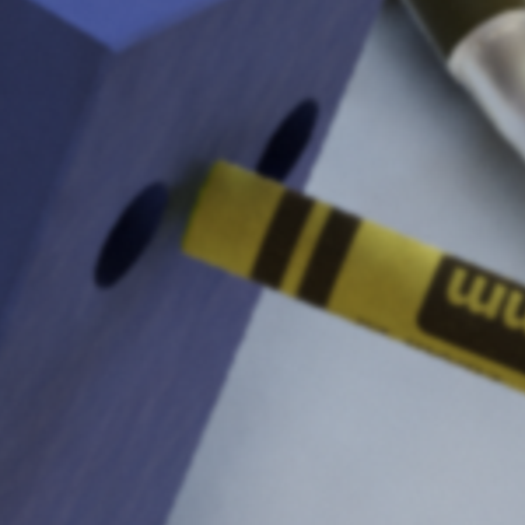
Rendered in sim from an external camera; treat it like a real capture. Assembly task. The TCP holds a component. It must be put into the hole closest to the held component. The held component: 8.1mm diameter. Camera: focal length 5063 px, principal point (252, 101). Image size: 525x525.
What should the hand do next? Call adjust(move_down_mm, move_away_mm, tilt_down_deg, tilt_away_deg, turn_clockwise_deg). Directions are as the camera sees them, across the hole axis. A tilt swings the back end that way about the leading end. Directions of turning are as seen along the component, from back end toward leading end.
adjust(4.9, -5.7, 9, -14, 0)
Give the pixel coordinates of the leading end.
(197, 204)
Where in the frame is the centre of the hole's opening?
(131, 235)
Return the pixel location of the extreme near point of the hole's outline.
(114, 225)
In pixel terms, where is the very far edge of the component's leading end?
(199, 208)
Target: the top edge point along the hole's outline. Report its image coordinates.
(163, 181)
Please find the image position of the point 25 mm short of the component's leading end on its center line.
(485, 323)
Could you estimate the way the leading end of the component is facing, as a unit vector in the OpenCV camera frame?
[-0.92, -0.38, 0.06]
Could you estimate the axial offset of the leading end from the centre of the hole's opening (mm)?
2 mm
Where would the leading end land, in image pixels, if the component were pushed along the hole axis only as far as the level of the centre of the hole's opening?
(181, 194)
